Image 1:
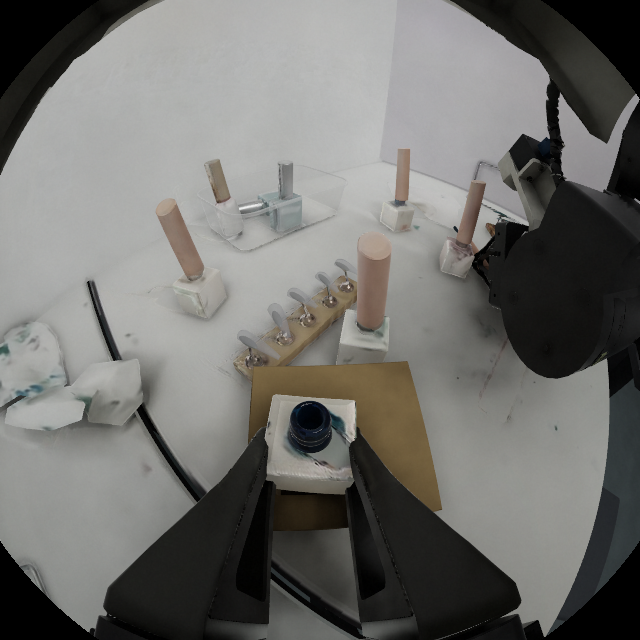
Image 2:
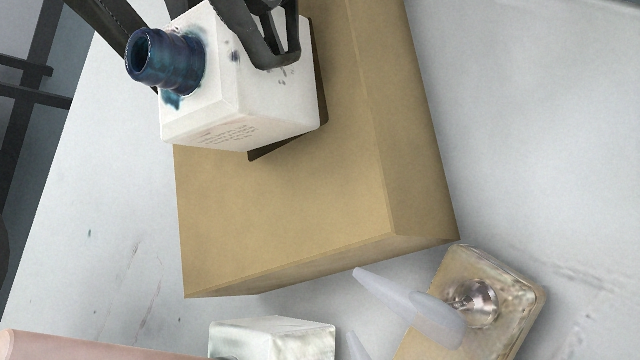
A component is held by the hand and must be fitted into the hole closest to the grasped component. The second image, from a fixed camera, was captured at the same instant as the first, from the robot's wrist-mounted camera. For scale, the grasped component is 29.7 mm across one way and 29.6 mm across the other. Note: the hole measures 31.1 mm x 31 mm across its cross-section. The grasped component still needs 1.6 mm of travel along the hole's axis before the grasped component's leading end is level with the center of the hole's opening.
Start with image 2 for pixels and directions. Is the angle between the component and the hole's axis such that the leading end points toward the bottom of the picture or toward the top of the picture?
Up

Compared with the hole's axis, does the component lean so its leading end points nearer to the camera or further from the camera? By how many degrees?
Further, 4°

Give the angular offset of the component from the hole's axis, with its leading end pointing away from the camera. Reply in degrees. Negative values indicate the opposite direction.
4

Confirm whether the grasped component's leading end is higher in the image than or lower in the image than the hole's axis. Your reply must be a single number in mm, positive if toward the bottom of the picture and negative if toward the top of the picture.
-0.5

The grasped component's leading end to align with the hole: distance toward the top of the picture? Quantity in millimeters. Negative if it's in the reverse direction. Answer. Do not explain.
-0.5

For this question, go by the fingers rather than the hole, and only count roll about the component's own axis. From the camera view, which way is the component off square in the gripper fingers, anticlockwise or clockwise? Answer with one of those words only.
clockwise

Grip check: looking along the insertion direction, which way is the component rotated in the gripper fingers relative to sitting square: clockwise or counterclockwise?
Clockwise

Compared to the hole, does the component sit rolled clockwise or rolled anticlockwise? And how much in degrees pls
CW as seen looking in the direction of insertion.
Clockwise, 8°

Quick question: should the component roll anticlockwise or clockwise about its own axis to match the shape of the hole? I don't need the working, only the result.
Anticlockwise
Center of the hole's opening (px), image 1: [312, 458]
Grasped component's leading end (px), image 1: [311, 458]
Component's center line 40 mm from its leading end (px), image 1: [310, 418]
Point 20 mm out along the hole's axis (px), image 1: [313, 447]
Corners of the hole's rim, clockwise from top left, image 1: [275, 425], [345, 423], [353, 491], [275, 495]
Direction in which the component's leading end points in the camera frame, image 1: [-0.02, 0.73, 0.69]
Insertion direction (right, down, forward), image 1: [-0.04, 0.67, 0.74]
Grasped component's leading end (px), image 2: [275, 88]
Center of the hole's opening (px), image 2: [278, 91]
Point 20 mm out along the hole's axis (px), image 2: [219, 72]
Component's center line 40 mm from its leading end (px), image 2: [142, 54]
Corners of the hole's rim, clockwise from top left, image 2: [236, 67], [310, 15], [329, 121], [248, 163]
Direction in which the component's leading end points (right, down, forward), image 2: [0.64, 0.05, 0.77]
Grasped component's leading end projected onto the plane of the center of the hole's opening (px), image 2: [279, 90]
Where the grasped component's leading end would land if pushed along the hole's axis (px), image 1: [311, 459]

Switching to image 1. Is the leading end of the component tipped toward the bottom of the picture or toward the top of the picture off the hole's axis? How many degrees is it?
Down, 5°

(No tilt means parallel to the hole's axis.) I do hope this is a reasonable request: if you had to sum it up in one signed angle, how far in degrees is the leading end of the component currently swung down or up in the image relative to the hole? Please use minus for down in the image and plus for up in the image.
-5°
